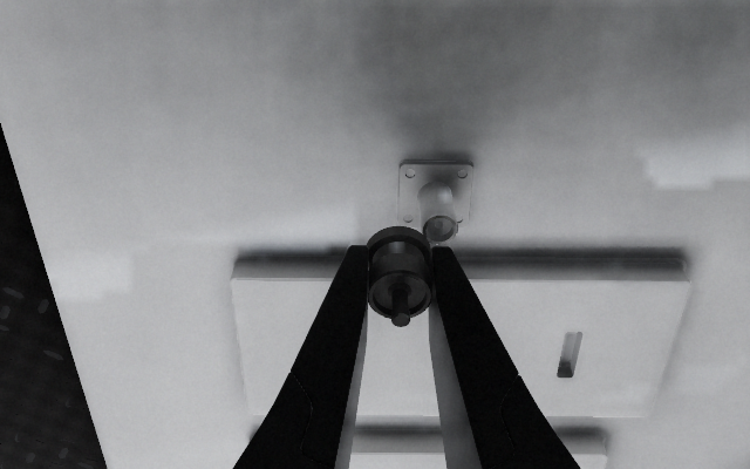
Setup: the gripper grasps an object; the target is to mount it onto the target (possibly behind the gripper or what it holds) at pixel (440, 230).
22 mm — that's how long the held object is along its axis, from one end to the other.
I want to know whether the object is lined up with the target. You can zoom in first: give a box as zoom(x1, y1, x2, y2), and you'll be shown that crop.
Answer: zoom(310, 170, 500, 360)
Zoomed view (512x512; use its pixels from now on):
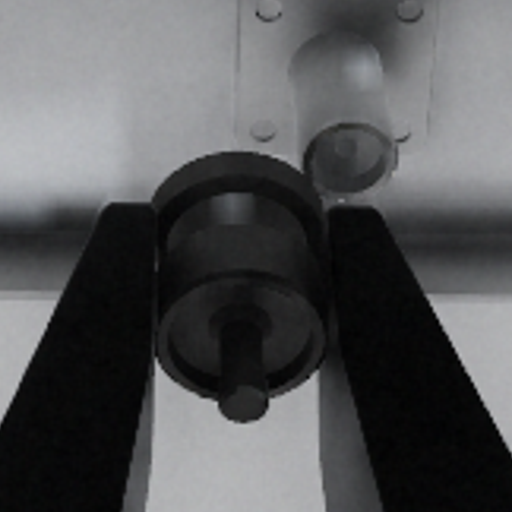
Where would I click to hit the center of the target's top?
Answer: (349, 161)
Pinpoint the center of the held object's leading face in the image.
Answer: (235, 219)
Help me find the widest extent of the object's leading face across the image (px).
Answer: 179 px
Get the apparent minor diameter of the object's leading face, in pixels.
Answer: 140 px
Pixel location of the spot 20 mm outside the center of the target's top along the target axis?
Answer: (371, 306)
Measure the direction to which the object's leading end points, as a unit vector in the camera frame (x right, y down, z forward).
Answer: [0.00, -0.60, 0.80]
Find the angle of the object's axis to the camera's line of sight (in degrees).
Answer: 38°
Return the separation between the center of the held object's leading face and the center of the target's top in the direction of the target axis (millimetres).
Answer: 3 mm
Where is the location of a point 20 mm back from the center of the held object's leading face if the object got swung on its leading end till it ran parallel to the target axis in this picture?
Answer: (243, 371)
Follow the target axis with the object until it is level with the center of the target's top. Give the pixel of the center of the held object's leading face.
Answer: (234, 202)
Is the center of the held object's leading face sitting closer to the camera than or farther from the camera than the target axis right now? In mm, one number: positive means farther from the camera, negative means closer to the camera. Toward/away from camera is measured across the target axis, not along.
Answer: 3
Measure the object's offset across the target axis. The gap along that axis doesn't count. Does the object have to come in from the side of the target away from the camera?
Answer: Yes
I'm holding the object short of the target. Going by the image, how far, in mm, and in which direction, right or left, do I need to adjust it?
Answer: 10 mm, right
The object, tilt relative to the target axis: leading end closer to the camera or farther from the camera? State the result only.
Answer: Closer
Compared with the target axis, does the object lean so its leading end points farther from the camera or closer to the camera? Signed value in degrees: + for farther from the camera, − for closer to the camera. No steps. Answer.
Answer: -4
